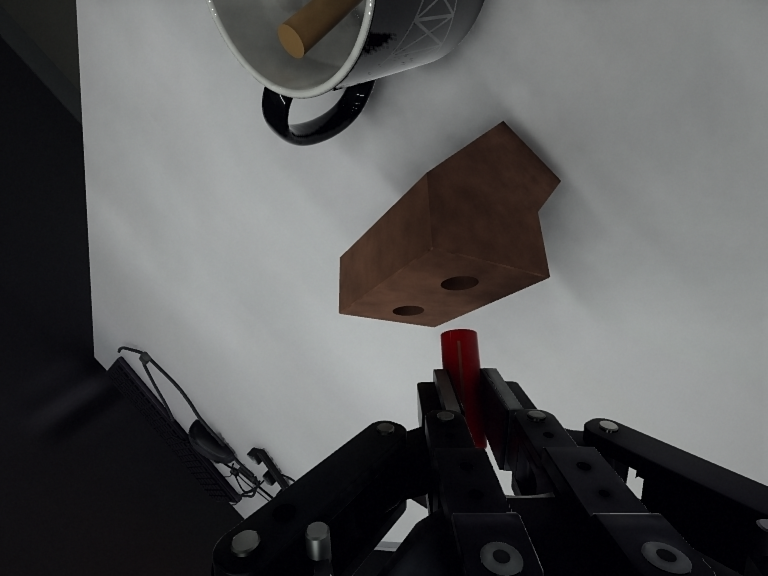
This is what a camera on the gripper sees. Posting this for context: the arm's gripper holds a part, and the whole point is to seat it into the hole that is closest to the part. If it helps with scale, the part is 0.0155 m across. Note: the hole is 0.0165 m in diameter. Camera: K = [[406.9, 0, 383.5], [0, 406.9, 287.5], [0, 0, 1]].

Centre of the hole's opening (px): [459, 283]
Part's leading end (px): [458, 333]
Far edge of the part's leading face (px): [459, 338]
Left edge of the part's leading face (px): [440, 334]
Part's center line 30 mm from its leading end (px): [464, 406]
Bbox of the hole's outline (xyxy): [440, 276, 478, 290]
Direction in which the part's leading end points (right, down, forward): [-0.01, -0.93, 0.37]
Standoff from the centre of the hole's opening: 21.8 mm
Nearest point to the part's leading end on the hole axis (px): [464, 331]
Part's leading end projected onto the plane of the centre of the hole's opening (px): [454, 286]
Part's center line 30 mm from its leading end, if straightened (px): [465, 406]
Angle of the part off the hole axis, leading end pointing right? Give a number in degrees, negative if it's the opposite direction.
1
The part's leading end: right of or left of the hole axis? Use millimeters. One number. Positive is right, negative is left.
-2.4
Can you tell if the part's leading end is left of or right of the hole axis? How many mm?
Left, 2.4 mm
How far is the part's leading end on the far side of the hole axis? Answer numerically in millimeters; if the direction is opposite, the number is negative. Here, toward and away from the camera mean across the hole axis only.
2.5
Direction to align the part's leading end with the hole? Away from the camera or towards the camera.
Towards
